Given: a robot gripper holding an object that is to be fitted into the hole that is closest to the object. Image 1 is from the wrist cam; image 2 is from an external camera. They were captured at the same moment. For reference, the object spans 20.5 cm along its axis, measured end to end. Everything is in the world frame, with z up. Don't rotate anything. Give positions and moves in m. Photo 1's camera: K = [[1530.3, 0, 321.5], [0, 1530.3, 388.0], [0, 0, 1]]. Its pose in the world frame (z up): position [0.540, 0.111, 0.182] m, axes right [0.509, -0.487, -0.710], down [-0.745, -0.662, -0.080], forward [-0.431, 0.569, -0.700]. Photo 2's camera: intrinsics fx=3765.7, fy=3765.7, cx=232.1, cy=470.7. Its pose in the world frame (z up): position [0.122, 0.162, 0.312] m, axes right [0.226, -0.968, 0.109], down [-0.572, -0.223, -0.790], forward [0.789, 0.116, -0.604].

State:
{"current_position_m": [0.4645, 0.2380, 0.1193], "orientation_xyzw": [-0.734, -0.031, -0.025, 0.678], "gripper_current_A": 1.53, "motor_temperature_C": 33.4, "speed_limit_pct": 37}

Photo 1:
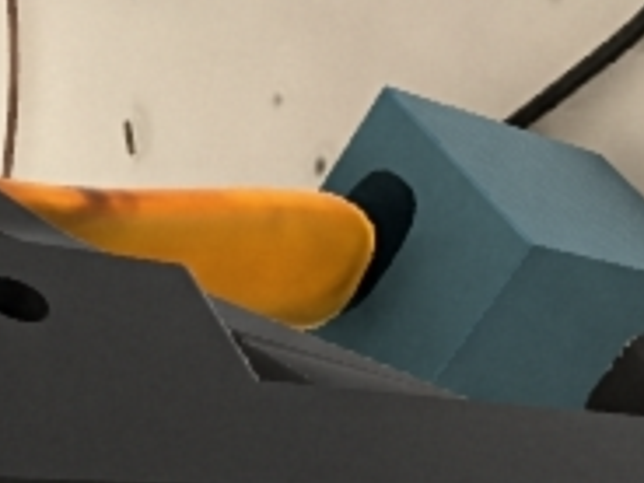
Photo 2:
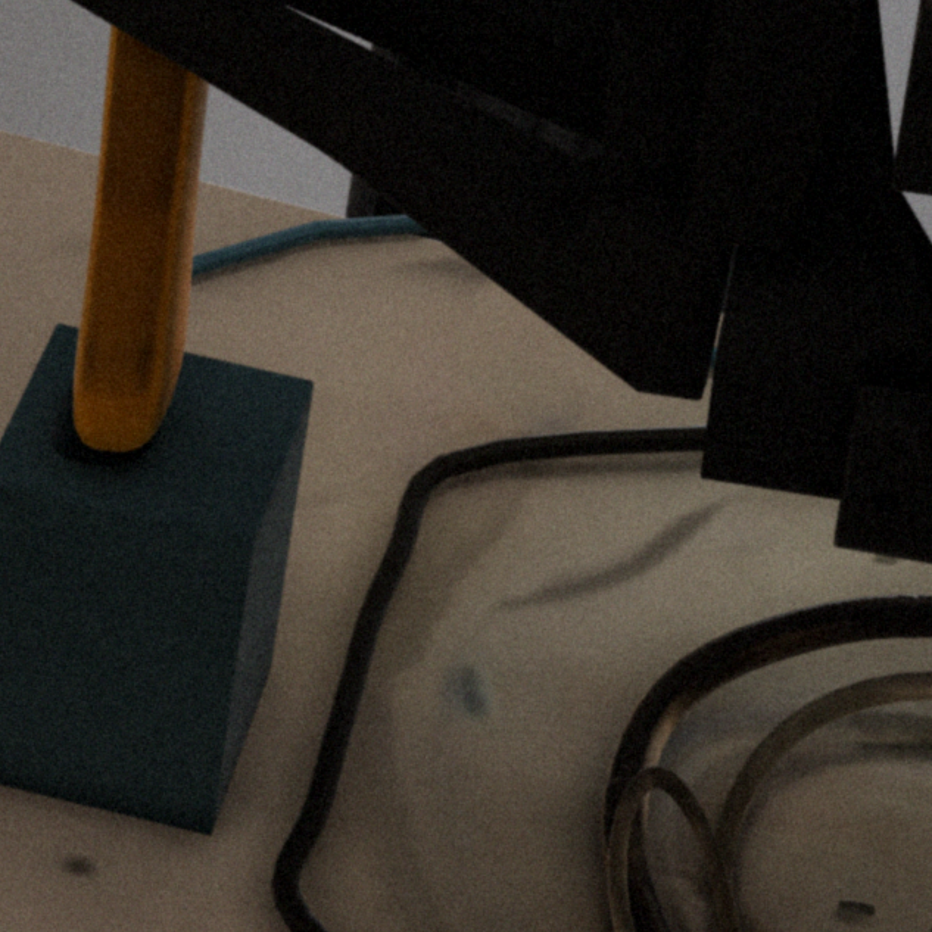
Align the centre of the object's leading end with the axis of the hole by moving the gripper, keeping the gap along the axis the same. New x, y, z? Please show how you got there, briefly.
Now at [0.4645, 0.2380, 0.1193]
Move by [0.0026, 0.0018, 0.0000]
x: 0.4645 + 0.0026 = 0.4671
y: 0.2380 + 0.0018 = 0.2398
z: 0.1193 + 0.0000 = 0.1193
Answer: [0.4671, 0.2398, 0.1193]
